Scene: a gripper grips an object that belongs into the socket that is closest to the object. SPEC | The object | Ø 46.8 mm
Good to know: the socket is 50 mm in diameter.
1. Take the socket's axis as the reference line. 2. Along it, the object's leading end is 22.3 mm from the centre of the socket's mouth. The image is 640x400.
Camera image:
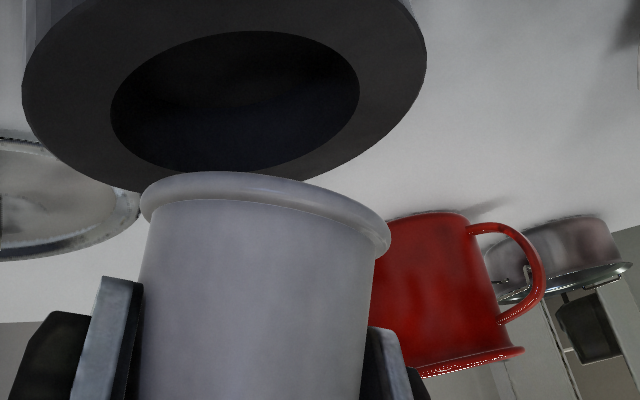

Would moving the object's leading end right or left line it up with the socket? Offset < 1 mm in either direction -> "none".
left

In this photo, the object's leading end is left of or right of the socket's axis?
right

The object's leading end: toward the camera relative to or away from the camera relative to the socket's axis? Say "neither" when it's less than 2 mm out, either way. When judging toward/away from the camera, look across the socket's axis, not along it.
neither

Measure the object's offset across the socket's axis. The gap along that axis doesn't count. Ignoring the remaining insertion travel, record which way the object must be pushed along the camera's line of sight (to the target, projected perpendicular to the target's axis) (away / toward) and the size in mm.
Toward, 1.1 mm

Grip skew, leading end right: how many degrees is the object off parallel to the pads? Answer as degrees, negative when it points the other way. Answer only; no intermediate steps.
0

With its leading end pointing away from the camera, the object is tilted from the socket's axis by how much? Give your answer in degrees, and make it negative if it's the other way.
-4

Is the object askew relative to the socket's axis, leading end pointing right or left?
right

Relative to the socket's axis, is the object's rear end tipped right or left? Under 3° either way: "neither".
left

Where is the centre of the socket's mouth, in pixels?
(241, 117)

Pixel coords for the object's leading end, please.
(269, 216)

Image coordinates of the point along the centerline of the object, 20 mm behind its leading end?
(251, 322)

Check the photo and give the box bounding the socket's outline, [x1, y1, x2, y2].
[110, 31, 359, 174]

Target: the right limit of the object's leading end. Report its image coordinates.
(389, 232)

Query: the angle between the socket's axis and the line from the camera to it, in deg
57

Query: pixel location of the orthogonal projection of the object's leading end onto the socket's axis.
(258, 216)

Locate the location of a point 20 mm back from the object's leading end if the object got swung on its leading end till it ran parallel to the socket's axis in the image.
(288, 320)
